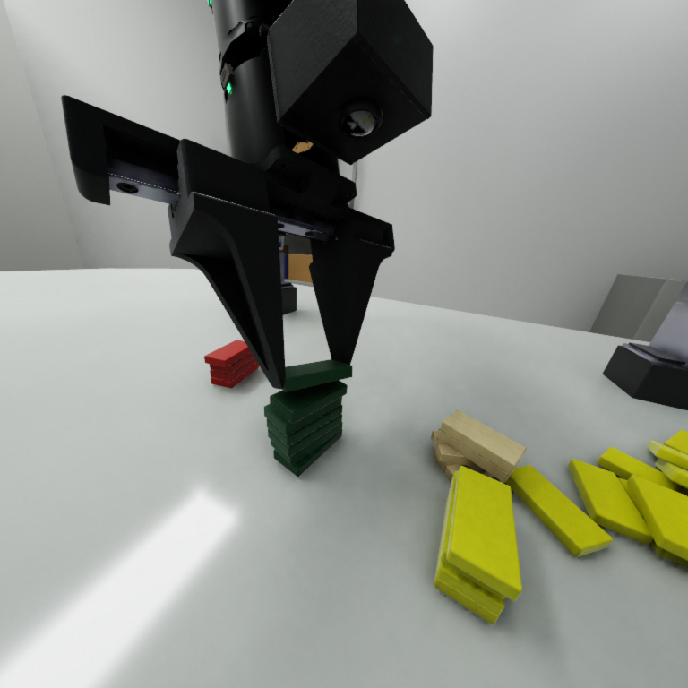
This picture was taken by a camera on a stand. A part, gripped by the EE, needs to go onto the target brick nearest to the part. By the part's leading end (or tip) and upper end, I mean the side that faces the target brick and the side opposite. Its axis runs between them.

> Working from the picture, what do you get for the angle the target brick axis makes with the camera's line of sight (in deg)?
57 degrees

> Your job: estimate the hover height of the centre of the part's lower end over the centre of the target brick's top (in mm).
7.1 mm

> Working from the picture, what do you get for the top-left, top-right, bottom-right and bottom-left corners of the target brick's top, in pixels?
[268, 395], [324, 371], [348, 384], [292, 414]

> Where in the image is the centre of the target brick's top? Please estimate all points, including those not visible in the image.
[311, 389]

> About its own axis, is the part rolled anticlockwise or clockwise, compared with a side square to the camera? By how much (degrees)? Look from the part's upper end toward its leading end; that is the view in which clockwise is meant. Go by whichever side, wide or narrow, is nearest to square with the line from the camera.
anticlockwise, 30 degrees

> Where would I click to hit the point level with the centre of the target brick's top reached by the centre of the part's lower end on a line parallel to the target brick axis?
[312, 389]

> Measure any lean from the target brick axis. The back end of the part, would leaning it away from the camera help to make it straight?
No

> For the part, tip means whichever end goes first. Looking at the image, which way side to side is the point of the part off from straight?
Right

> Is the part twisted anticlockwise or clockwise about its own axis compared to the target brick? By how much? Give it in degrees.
clockwise, 11 degrees

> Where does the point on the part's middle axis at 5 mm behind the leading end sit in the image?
[312, 370]

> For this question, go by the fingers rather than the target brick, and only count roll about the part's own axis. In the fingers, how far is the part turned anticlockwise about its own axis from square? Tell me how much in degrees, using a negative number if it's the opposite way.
-6

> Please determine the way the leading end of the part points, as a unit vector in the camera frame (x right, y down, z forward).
[0.00, 0.99, 0.16]

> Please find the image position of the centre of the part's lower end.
[312, 379]

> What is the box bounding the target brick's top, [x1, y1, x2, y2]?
[268, 371, 348, 414]

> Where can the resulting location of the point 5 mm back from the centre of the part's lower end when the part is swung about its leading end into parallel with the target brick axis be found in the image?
[312, 371]

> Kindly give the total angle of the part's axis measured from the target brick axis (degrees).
13 degrees
